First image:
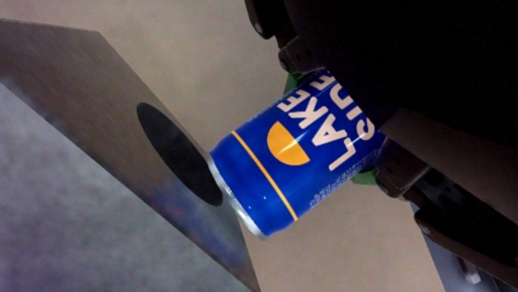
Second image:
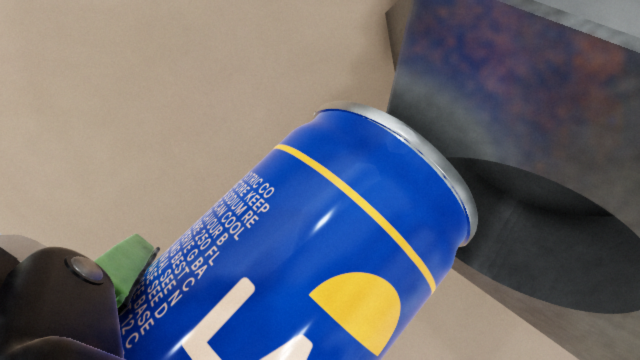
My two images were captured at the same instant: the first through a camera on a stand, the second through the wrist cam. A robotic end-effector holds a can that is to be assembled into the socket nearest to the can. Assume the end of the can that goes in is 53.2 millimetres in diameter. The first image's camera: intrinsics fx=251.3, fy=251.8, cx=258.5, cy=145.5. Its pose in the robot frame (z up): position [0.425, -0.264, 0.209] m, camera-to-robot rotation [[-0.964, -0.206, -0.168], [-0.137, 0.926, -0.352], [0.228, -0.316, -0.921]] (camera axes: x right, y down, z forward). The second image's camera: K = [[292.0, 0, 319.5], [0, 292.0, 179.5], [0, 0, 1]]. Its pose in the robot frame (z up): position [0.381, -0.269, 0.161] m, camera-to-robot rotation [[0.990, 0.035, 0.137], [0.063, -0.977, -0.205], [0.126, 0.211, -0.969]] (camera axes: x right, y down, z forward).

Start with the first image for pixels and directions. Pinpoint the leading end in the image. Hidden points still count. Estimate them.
(231, 198)

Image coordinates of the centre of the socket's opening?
(184, 153)

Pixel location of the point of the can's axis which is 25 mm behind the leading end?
(272, 168)

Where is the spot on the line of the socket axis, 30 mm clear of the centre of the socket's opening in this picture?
(239, 113)

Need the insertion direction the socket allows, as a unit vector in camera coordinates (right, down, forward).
[-0.80, 0.60, 0.00]

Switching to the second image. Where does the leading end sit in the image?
(390, 171)

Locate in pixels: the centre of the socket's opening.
(499, 237)

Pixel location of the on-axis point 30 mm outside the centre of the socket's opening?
(438, 340)

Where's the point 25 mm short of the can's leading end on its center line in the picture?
(330, 238)

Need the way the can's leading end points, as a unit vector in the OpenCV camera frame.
[0.68, -0.71, 0.21]

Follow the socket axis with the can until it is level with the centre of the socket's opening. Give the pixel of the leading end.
(394, 165)

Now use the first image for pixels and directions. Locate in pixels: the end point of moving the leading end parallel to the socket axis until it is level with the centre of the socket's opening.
(227, 201)

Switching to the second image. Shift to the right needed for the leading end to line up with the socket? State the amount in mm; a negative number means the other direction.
32

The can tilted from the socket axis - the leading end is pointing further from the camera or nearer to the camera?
Nearer

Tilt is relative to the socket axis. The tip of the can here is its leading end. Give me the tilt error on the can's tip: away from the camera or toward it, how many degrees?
Toward the camera, 5°

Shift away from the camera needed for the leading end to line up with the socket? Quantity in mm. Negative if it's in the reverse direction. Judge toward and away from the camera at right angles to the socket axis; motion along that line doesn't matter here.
4

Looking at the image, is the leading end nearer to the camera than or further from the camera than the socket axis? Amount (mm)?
4 mm nearer

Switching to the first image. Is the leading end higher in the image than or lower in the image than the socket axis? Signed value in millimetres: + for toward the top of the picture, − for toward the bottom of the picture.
-29

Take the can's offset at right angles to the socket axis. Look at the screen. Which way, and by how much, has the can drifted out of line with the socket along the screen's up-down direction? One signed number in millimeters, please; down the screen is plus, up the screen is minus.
+29 mm

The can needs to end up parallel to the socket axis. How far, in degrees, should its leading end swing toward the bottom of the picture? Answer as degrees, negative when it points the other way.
1
